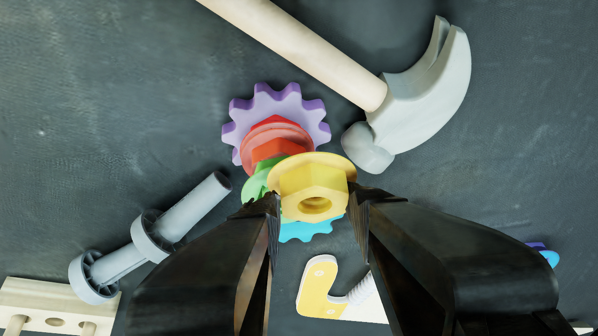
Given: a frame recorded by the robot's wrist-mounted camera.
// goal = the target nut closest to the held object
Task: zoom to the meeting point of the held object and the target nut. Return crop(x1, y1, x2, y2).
crop(190, 0, 460, 270)
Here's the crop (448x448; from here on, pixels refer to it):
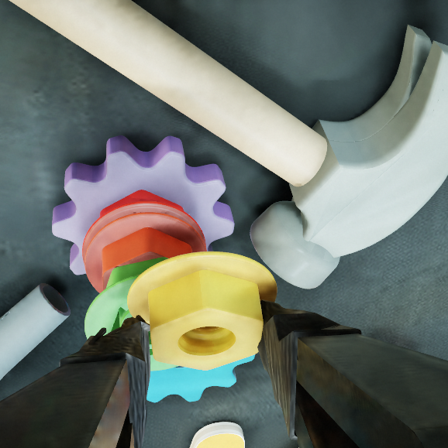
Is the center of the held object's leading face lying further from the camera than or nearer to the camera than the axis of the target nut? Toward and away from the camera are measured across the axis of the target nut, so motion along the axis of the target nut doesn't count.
nearer
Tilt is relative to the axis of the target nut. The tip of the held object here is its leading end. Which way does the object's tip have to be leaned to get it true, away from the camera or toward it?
Away
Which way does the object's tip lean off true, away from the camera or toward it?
Toward
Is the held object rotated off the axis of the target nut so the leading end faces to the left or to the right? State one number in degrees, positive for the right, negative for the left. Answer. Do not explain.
2.5
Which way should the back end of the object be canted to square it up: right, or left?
It should be canted right.
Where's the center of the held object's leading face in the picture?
[201, 295]
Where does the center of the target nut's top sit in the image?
[153, 328]
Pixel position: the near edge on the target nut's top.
[144, 277]
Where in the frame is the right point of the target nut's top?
[221, 319]
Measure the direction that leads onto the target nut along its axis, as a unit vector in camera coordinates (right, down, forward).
[-0.10, -0.66, 0.74]
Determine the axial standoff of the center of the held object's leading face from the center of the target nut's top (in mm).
7
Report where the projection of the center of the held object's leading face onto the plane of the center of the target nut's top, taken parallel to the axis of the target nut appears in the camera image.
[198, 276]
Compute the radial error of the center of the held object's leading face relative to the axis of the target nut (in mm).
20
